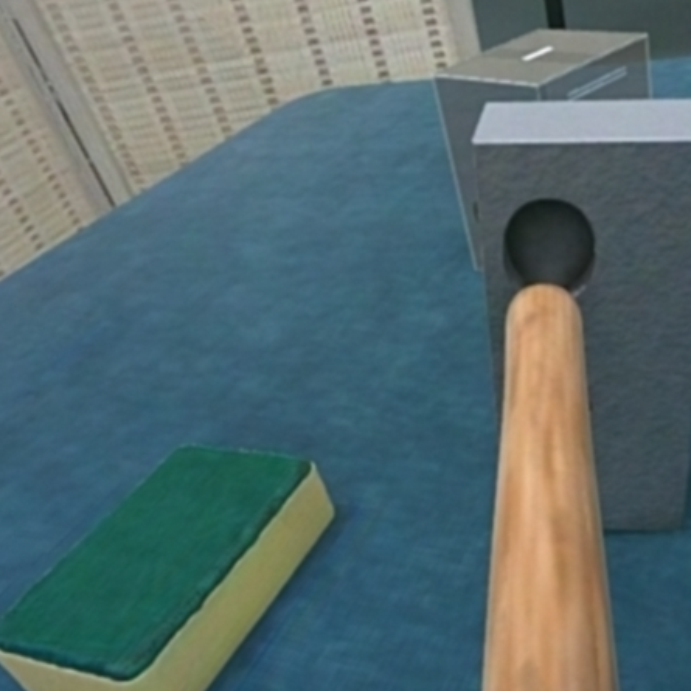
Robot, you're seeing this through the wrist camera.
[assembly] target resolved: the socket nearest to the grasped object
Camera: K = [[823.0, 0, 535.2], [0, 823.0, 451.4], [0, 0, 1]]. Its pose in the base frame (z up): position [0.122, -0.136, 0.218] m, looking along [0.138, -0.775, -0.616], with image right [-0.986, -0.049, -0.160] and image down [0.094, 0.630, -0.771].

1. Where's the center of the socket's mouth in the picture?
[548, 253]
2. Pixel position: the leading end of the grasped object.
[543, 327]
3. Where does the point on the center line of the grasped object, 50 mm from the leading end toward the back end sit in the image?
[545, 424]
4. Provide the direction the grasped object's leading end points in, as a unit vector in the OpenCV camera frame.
[0.00, -0.56, 0.83]
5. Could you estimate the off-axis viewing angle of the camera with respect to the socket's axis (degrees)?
26 degrees
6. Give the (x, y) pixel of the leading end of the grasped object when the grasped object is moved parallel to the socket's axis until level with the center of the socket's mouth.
[548, 288]
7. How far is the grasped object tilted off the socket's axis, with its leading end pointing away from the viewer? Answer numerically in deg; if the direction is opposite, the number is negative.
6
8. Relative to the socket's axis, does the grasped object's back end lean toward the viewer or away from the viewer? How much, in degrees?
toward, 6 degrees
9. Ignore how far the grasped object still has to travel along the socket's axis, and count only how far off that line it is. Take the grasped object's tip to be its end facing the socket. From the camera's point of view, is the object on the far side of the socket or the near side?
The far side
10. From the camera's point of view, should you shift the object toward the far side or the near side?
The near side
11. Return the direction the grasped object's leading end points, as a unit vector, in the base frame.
[0.06, -1.00, -0.08]
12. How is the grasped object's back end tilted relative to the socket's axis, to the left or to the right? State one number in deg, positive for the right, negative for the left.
3
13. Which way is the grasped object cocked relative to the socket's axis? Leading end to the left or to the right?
left
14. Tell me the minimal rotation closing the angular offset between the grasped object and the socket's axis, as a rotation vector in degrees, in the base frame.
[-4, 0, -5]
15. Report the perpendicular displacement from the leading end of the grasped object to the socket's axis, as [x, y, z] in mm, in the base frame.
[-1.8, 0.0, 10.9]
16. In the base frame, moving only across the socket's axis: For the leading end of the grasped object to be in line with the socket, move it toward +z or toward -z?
+z
